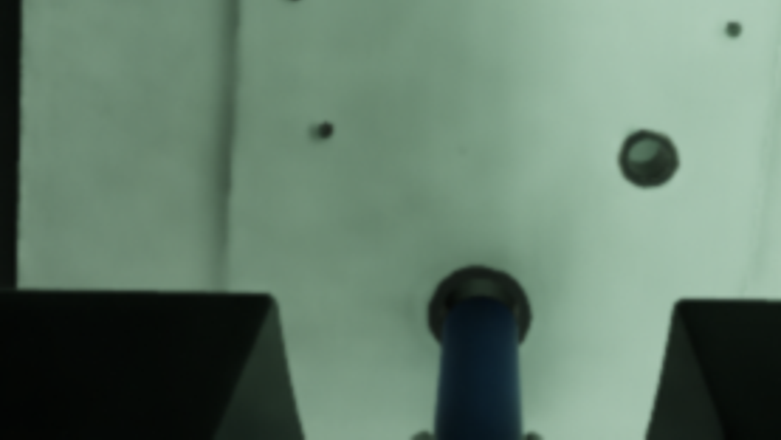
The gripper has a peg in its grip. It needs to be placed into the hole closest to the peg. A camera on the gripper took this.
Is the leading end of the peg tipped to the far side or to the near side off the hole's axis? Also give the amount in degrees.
0.0 degrees
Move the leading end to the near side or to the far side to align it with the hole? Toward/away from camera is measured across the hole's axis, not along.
near side
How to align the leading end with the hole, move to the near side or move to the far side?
near side
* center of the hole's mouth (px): [479, 315]
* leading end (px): [480, 329]
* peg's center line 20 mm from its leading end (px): [479, 392]
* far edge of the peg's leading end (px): [479, 363]
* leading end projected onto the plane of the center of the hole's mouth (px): [480, 324]
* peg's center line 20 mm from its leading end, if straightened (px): [479, 392]
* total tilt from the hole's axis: 0.3 degrees
